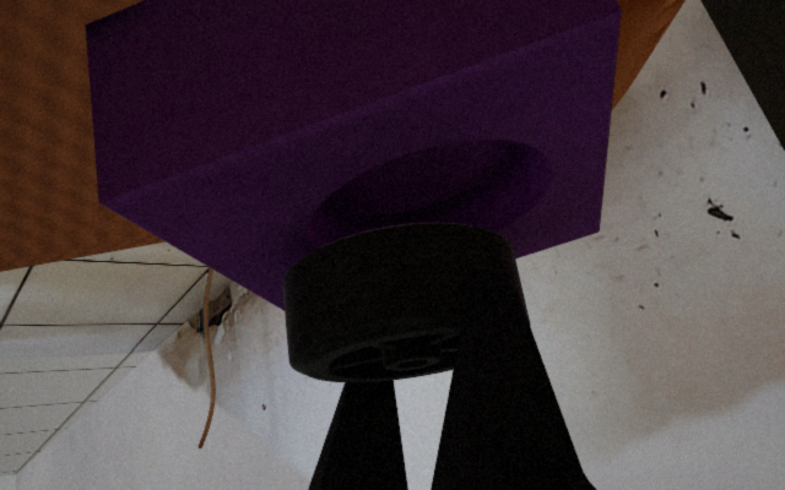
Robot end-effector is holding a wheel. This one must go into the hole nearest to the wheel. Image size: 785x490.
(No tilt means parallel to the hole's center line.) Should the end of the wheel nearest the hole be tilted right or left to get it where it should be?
left
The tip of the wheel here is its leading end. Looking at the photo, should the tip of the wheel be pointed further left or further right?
It should be pointed further left.
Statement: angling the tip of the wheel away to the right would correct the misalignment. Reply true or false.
false
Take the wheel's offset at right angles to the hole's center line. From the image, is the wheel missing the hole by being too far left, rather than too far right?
Yes
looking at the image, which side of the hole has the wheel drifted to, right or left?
left
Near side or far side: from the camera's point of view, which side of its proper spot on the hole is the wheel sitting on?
Far side
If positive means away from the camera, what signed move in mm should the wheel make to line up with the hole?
-4.4 mm
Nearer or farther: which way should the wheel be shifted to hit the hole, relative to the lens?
Nearer
